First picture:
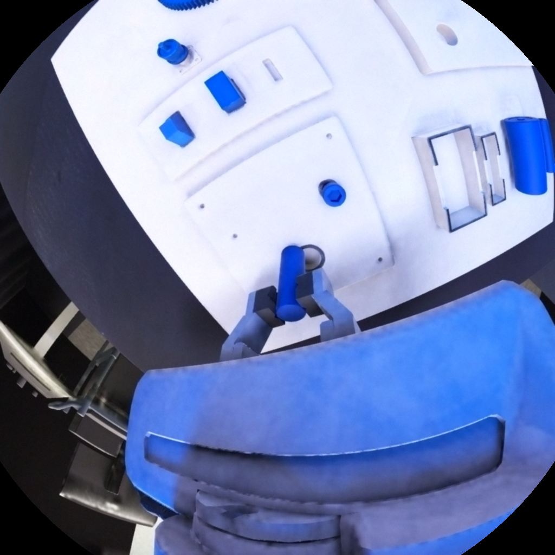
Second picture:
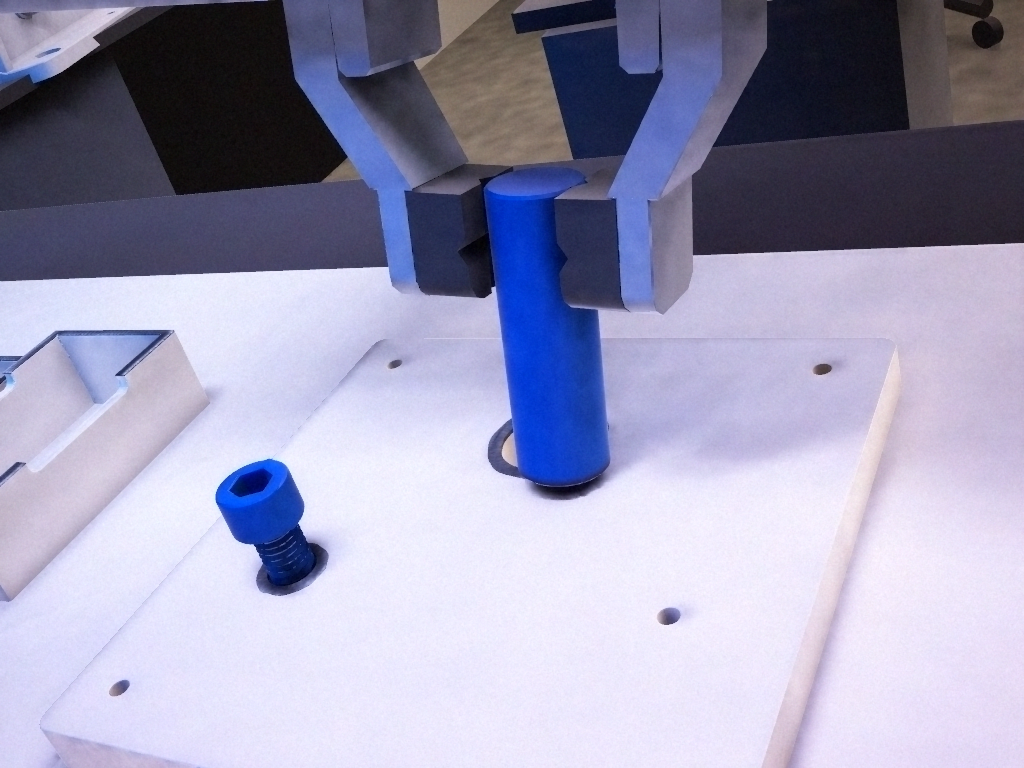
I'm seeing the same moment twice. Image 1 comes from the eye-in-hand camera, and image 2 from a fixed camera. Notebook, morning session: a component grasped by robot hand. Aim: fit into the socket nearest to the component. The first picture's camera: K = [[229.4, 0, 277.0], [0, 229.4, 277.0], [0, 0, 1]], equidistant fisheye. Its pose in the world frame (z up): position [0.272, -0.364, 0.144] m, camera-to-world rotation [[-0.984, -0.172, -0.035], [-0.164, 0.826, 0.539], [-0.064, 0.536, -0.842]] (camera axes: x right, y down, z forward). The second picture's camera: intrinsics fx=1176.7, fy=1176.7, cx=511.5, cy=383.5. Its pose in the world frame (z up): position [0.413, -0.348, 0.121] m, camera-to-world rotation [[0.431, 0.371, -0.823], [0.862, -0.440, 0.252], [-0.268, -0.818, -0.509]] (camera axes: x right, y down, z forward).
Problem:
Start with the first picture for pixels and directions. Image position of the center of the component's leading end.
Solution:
[292, 254]

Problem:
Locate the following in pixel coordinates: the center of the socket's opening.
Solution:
[308, 259]

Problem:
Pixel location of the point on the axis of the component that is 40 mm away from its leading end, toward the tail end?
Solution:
[291, 300]

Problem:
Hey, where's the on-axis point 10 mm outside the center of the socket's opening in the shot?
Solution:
[309, 266]

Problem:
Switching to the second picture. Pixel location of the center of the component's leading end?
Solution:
[564, 464]

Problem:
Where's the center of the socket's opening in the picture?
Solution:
[547, 438]

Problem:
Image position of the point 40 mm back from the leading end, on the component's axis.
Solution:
[540, 239]

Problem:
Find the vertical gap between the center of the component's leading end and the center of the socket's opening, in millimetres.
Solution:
2 mm

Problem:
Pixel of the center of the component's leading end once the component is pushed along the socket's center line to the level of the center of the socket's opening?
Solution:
[566, 472]

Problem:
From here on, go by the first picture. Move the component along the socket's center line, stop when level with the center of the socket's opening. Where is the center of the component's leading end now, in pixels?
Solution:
[292, 253]

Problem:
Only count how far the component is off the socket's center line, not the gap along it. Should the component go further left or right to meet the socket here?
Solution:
right

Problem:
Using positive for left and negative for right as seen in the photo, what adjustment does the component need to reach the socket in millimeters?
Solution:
-11 mm

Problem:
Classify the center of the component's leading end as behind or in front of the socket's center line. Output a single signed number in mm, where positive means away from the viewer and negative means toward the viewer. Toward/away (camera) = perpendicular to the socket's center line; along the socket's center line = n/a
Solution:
-5

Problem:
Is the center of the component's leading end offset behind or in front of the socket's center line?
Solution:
in front

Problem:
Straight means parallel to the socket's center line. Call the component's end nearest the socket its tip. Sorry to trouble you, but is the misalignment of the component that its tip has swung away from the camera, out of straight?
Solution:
No

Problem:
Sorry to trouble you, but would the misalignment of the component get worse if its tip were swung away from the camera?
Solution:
No

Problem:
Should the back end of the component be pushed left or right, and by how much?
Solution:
Right, 2°
